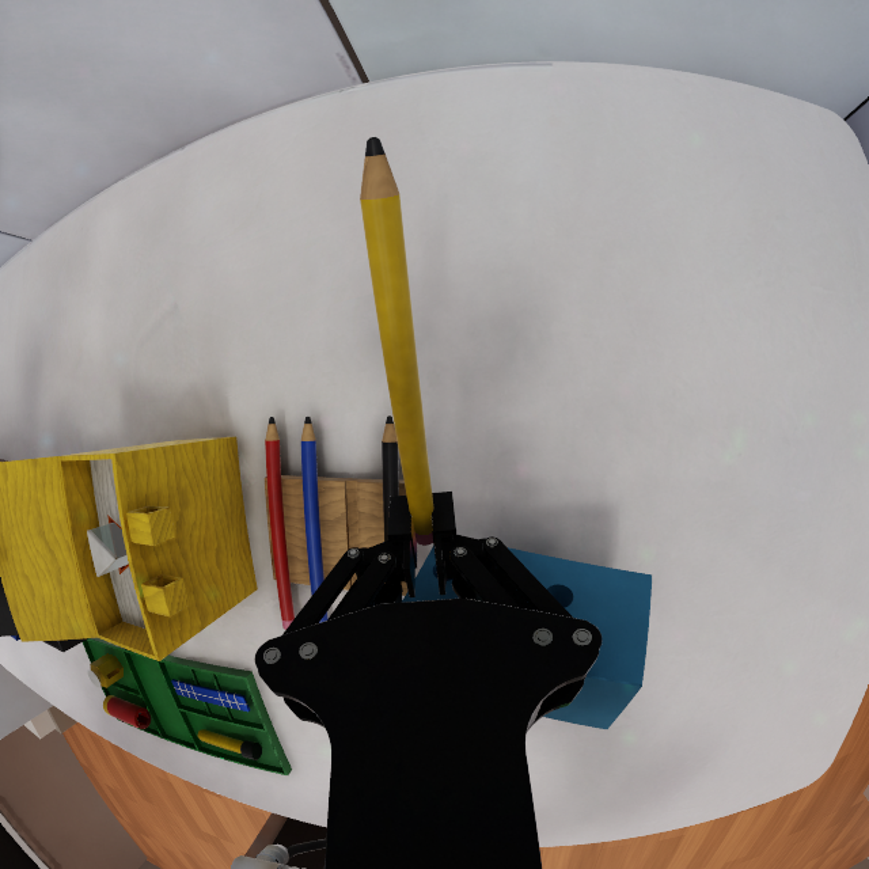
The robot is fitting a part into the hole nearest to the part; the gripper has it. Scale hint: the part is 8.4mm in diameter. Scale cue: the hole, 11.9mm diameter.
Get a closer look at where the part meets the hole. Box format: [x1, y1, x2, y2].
[310, 460, 500, 650]
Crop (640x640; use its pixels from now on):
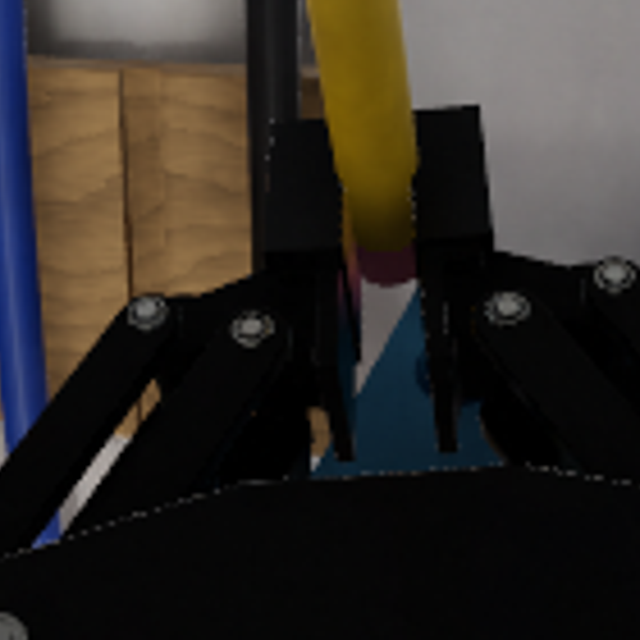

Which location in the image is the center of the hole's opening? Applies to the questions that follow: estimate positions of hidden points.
(461, 368)

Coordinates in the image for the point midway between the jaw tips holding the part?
(384, 157)

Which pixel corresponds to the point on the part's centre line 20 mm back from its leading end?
(374, 144)

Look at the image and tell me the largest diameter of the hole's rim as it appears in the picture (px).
95 px

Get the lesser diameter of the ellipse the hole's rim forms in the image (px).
72 px

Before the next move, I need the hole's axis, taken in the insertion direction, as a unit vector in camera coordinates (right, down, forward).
[0.08, 0.84, 0.54]

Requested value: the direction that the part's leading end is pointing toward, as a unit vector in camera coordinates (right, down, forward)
[0.07, 0.75, 0.65]

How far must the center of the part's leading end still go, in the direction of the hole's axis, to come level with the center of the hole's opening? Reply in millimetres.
25.2 mm

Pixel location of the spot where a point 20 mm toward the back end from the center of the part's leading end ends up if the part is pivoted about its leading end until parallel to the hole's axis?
(373, 124)

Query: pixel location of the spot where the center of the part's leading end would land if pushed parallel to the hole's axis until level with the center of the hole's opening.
(410, 396)

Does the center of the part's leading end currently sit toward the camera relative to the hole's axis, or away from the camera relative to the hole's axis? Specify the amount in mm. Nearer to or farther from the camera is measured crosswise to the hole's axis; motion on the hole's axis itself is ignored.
toward, 3.5 mm

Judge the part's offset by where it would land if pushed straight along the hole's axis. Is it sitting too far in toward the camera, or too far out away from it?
Too far in toward the camera

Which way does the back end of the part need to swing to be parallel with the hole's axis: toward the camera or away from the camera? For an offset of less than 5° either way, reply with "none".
away
